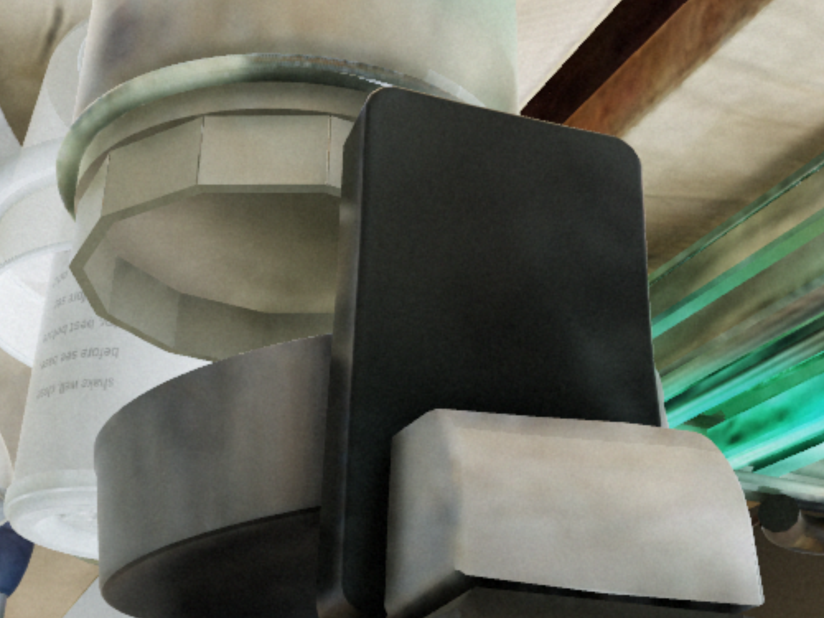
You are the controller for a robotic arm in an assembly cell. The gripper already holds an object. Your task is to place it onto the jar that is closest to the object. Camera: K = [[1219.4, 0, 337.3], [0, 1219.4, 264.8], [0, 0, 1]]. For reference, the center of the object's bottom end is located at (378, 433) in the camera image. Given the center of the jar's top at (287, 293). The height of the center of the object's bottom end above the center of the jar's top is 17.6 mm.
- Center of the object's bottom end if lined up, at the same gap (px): (276, 458)
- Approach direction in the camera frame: [0.04, -0.89, 0.46]
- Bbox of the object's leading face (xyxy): [93, 319, 659, 510]
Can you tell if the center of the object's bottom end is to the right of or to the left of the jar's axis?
Right
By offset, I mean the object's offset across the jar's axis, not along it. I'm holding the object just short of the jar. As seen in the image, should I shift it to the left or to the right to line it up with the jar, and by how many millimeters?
To the left, 9.3 mm
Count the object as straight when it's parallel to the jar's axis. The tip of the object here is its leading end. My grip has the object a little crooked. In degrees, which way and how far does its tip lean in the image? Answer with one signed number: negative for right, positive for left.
9°
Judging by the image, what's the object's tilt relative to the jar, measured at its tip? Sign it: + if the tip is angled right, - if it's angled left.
-9°
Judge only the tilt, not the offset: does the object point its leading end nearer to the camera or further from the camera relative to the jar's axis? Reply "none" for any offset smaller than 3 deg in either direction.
none
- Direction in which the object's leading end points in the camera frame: [-0.11, -0.89, 0.43]
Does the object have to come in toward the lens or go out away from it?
out
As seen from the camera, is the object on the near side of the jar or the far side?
near
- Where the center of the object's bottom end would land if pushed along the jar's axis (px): (383, 259)
